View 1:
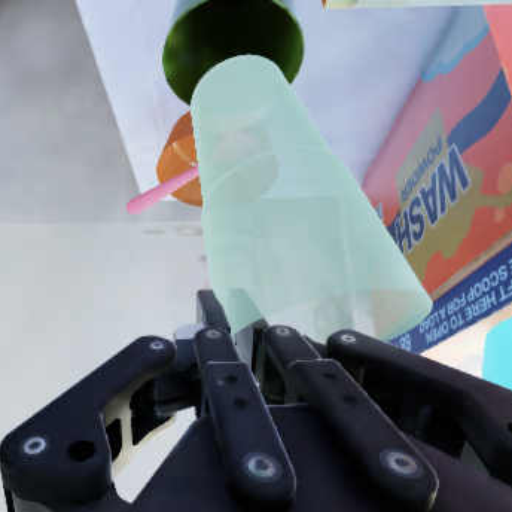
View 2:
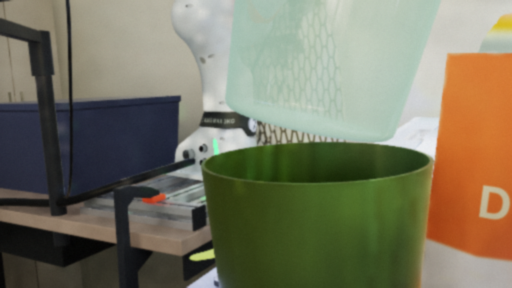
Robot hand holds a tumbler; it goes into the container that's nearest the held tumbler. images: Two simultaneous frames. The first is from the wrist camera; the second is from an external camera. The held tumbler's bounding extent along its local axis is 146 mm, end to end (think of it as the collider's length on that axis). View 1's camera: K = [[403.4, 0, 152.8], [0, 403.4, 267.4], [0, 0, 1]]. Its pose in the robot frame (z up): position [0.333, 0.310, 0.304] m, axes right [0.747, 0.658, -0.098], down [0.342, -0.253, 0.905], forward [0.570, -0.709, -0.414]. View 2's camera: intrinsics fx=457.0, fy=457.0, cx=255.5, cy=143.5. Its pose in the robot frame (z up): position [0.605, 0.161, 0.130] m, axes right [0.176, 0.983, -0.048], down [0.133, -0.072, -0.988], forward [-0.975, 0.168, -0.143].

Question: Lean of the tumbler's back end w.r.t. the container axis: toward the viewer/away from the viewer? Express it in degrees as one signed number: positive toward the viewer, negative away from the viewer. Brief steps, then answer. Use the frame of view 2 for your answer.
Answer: If it were straight, the tumbler would be seen about 84° from end-on
It's seen about 83° from end-on
Its back end leans 84 - 83 = 1° toward the viewer, so its leading end points away from the viewer
Answer: 1
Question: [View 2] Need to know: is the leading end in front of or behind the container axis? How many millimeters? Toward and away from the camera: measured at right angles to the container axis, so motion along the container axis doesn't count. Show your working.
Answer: View 2: leading end at (307,122), container at (313,158)
View 1: leading end at (236,97), container at (230,62)
Let g be the gap along the axis, d the offset away from view 2's camera, and s the offset to the right in view 2
s ≈ -1.7 mm
In view 2 it looks 11.5 mm out along the axis: 0.98 g + 0.18 d = 11.5
In view 1 it looks 18.1 mm out along the axis: 0.62 g - 0.72 d - 0.31 s = 18.1
Solving: g = 14.0 mm, d = -12.3 mm
Answer: In front, 12.3 mm
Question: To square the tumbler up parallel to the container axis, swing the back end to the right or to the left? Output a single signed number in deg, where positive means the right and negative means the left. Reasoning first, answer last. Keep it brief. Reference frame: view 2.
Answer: Leading end at (307,122)
30 mm back along its center line: (328,25)
If it were straight, that would be at (304,24)
The difference has a component of 24.0 px to the right
At about 3.33 px/mm, that's 24.0 / 3.33 = 7.2 mm
Its back end leans asin(7.2 / 30) = 14° that way, so its leading end points to the left
Answer: -14
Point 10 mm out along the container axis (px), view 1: (230,75)
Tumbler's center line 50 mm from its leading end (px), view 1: (258,160)
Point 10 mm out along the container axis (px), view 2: (312,129)
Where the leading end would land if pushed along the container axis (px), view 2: (308,165)
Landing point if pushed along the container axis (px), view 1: (236,80)
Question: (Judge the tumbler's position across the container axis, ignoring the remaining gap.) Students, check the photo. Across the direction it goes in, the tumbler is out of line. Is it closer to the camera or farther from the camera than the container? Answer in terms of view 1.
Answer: Farther
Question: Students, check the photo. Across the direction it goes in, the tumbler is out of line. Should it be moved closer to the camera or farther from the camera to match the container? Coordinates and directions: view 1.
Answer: Closer
